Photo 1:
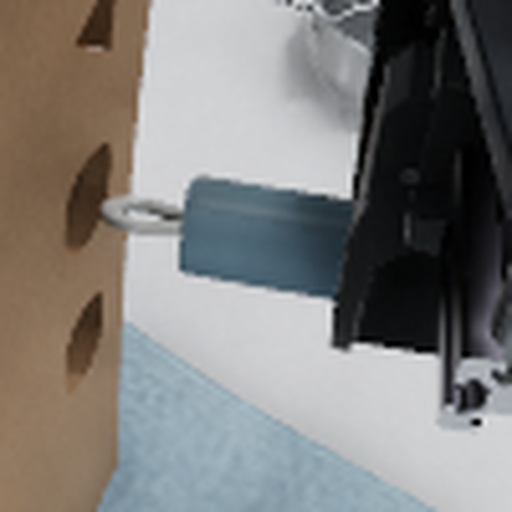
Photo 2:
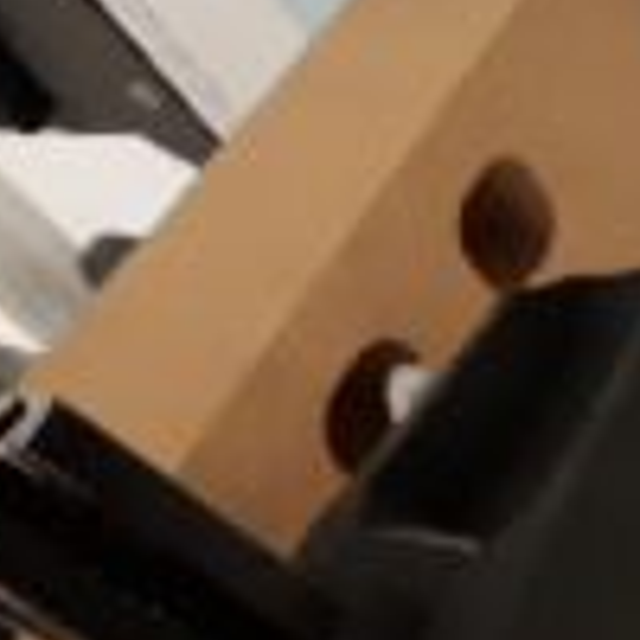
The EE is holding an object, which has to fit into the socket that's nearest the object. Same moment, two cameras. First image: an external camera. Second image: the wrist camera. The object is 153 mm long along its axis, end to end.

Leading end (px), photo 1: (100, 207)
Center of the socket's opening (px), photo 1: (88, 201)
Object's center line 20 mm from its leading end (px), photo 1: (235, 233)
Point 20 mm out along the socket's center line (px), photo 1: (216, 245)
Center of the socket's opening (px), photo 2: (385, 416)
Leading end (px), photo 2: (398, 417)
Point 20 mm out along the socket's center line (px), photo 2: (511, 431)
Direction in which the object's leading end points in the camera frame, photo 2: [-0.61, 0.19, 0.77]
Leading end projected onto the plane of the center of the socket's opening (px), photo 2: (386, 416)
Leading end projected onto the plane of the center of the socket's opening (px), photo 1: (87, 202)
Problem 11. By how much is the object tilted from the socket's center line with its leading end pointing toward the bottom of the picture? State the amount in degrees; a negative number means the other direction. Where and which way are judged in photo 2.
3
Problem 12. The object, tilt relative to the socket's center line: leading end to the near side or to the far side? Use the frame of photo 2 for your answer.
Far side
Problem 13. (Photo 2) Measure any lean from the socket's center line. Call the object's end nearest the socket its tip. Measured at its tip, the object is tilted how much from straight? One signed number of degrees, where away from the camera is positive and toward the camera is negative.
+9°
